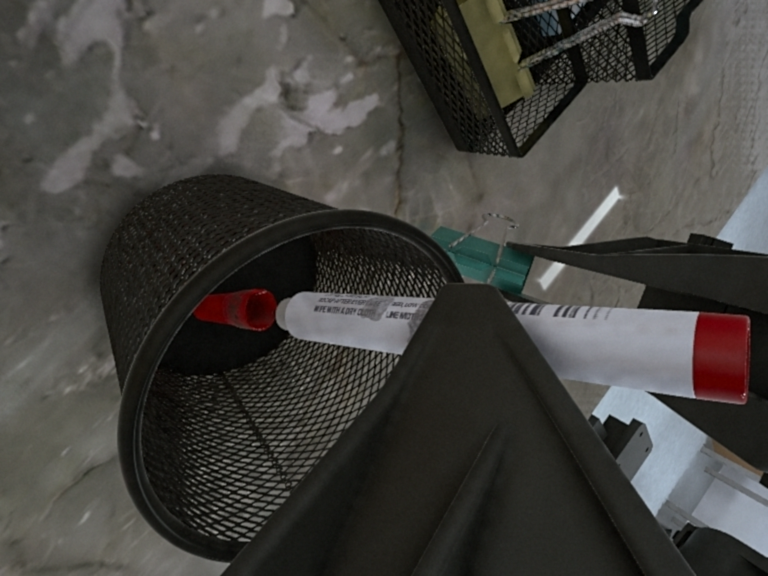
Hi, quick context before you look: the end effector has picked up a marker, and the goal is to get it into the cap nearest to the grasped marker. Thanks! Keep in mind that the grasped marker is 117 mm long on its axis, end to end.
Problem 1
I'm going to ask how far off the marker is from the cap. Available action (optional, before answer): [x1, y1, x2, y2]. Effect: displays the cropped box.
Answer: [200, 230, 370, 400]
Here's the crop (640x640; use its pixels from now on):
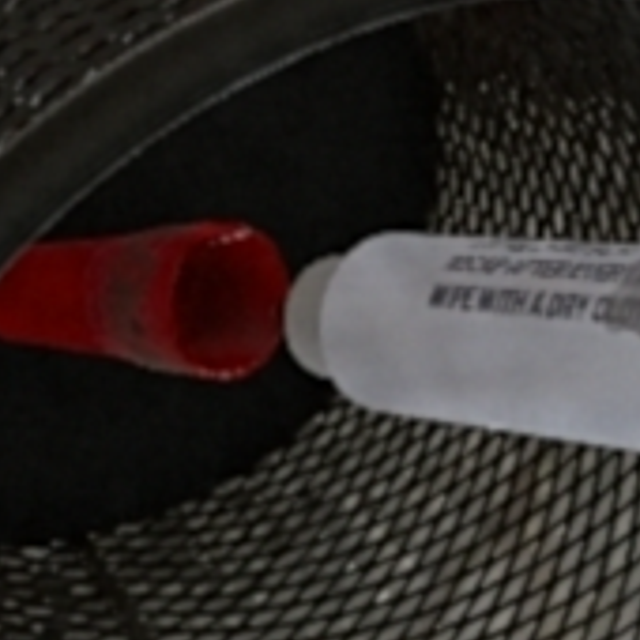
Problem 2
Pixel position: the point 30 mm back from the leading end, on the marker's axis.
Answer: (523, 335)
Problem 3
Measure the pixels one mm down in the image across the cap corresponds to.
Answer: 11.0
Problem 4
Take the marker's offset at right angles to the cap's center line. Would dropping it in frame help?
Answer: No
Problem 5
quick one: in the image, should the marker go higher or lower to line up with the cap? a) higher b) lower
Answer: a
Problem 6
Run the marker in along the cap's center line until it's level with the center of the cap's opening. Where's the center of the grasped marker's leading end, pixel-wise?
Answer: (180, 307)
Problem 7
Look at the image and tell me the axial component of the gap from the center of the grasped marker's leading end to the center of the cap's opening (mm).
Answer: 12.4 mm
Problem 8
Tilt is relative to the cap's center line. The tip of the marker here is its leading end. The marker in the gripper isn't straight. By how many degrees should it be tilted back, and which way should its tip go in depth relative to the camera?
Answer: 5°, tip toward the camera
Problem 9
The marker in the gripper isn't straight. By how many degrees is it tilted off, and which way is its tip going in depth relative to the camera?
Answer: 5°, tip away from the camera
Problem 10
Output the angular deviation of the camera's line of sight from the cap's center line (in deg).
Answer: 39°
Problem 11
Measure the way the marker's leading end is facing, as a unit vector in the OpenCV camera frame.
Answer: [-0.76, -0.02, 0.65]
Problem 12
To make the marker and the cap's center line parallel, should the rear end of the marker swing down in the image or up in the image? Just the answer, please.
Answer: Up
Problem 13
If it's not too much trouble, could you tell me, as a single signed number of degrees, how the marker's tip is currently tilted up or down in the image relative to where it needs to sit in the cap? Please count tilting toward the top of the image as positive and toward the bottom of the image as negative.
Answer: +2°
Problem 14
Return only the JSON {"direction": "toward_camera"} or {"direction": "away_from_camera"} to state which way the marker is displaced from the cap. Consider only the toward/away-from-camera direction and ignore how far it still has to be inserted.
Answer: {"direction": "toward_camera"}
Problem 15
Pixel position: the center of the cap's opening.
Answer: (231, 300)
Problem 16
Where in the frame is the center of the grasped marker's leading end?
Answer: (275, 310)
